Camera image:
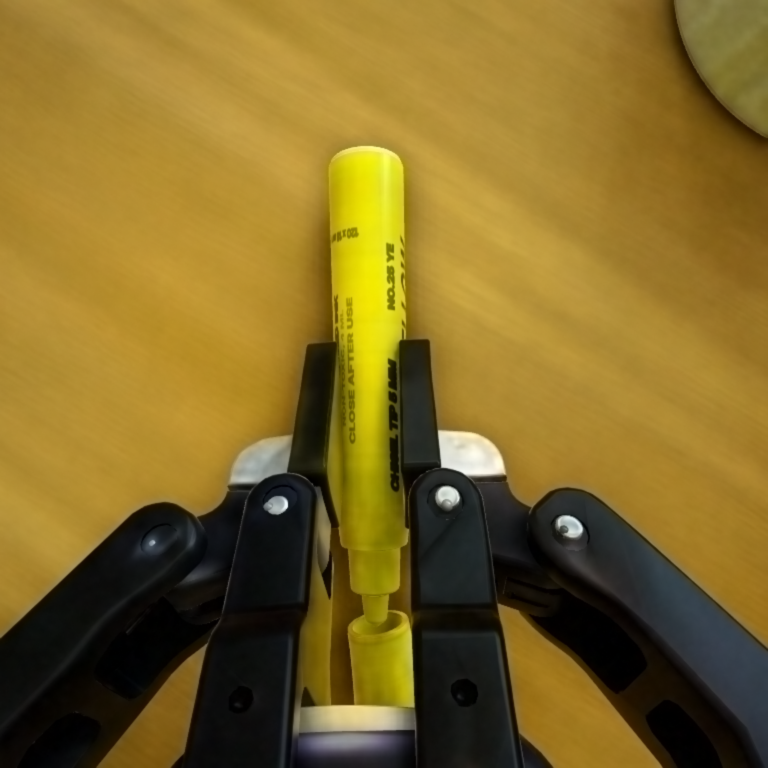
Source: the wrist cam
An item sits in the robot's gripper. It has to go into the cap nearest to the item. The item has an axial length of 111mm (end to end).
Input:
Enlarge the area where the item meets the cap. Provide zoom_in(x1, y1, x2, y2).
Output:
zoom_in(260, 460, 490, 690)
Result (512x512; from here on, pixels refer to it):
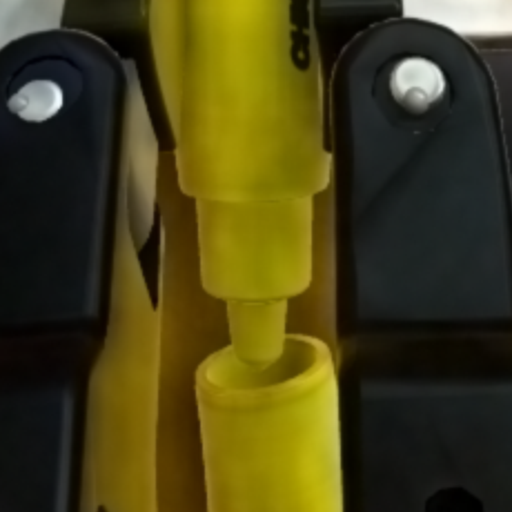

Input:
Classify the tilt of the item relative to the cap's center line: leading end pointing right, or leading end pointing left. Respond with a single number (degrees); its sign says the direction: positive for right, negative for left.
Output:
-8

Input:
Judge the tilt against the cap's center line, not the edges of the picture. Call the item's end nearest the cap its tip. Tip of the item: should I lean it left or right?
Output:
Right.

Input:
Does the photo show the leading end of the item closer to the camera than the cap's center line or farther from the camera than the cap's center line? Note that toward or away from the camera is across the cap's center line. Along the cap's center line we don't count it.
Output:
closer

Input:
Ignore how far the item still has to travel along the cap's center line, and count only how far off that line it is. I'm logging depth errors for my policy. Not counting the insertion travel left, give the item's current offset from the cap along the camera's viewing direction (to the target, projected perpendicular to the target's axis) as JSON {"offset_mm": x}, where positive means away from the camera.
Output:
{"offset_mm": -8.5}

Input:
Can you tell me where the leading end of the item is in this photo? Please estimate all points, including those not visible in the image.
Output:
[258, 373]

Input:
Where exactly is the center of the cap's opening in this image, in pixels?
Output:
[262, 362]

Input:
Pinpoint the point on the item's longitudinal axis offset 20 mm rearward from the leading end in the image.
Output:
[254, 176]

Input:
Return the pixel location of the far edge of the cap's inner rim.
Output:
[258, 340]

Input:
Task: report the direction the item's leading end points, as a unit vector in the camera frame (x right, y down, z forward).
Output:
[0.02, 1.00, -0.07]

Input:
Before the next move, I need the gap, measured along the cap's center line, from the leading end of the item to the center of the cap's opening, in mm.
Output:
2.5

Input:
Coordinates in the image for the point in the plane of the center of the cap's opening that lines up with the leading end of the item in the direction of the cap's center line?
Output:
[262, 397]

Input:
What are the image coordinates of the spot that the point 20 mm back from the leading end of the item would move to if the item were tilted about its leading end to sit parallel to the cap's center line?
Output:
[227, 181]

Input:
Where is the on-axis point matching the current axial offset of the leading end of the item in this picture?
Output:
[258, 340]

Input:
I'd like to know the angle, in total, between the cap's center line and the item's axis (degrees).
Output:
8
